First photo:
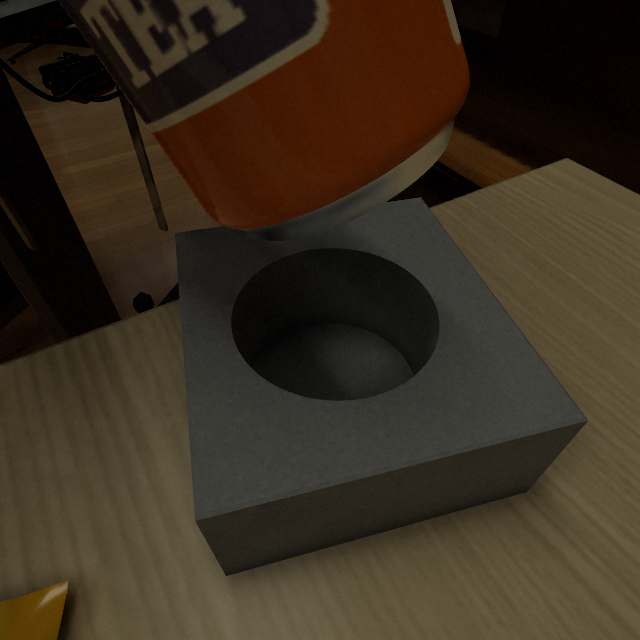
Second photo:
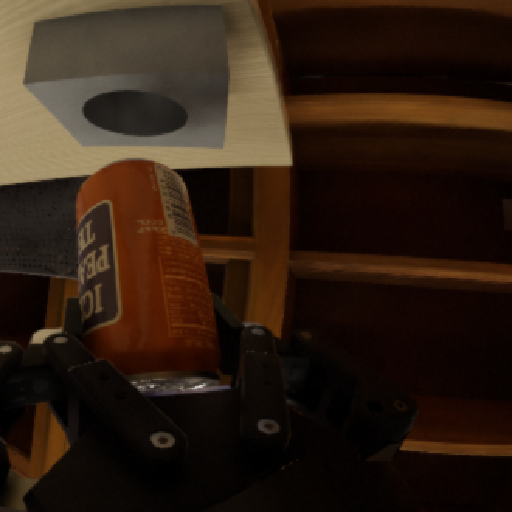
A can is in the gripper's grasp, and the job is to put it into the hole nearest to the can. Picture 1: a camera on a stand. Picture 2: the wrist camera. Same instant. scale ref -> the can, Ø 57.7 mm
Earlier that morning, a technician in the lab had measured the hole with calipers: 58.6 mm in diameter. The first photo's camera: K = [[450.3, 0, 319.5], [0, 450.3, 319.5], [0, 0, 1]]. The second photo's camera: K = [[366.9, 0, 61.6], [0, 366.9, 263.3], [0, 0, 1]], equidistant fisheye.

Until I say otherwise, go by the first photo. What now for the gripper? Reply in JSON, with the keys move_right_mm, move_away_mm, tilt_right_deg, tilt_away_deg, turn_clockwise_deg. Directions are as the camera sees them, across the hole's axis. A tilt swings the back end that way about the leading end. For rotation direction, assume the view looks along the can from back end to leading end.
{"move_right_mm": -0.9, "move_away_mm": 0.0, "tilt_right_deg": 28, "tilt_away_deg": -8, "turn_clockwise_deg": 0}
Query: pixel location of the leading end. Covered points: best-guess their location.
(345, 176)
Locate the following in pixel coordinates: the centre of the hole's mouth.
(335, 312)
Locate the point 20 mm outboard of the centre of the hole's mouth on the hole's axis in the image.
(337, 257)
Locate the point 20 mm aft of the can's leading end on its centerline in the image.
(301, 84)
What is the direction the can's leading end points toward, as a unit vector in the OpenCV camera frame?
[0.45, 0.71, 0.54]
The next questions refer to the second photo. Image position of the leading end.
(130, 188)
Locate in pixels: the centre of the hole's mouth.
(135, 115)
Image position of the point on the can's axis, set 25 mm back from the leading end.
(135, 227)
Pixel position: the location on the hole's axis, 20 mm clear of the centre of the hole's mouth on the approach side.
(133, 148)
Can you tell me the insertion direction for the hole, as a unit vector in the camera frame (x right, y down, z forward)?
[0.11, -0.99, 0.03]
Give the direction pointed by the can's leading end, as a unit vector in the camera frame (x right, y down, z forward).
[0.00, -0.87, 0.50]
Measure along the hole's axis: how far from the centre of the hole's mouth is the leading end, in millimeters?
42.5 mm
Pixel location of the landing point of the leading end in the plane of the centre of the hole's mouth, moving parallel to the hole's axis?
(134, 116)
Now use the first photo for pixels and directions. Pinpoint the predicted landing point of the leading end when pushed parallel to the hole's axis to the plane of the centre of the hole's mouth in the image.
(338, 312)
